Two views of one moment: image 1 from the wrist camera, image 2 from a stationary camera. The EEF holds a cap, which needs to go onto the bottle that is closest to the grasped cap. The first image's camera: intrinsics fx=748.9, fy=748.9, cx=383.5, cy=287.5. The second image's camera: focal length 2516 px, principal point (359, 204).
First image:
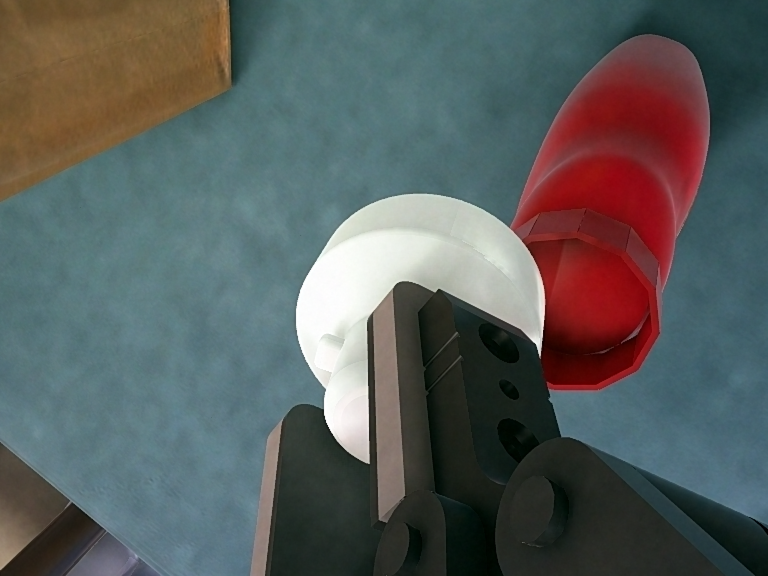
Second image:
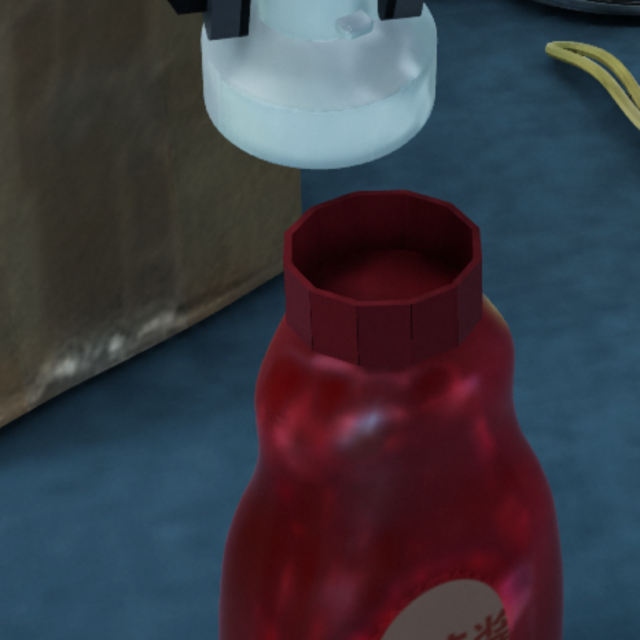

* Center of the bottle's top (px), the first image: (564, 315)
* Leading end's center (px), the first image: (428, 297)
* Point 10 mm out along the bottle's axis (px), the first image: (557, 340)
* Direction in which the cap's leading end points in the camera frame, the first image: [0.23, -0.51, 0.83]
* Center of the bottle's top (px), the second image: (382, 245)
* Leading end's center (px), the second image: (319, 93)
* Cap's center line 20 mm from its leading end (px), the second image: (318, 7)
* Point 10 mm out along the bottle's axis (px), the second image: (381, 199)
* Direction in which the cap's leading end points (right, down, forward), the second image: [0.00, 0.73, 0.69]
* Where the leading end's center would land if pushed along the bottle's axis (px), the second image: (322, 175)
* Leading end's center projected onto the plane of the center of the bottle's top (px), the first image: (454, 258)
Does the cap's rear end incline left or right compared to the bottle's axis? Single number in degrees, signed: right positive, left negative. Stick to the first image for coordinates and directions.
8
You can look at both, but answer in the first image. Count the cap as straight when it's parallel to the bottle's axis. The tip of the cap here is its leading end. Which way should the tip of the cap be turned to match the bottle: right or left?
Right
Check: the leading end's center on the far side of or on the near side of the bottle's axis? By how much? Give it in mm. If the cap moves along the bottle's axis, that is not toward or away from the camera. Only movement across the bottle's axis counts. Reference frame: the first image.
Near side, 1 mm
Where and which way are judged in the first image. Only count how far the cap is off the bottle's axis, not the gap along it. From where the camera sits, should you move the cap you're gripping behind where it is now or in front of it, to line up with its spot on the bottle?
Behind
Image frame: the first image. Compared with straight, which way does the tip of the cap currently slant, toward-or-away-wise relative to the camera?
Toward the camera
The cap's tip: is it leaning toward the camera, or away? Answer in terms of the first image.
toward
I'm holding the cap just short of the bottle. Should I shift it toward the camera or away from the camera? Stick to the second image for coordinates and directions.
I should shift it toward the camera.
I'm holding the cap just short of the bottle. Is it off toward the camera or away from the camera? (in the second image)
It's off away from the camera.
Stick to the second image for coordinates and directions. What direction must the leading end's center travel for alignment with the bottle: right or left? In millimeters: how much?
Right, 10 mm
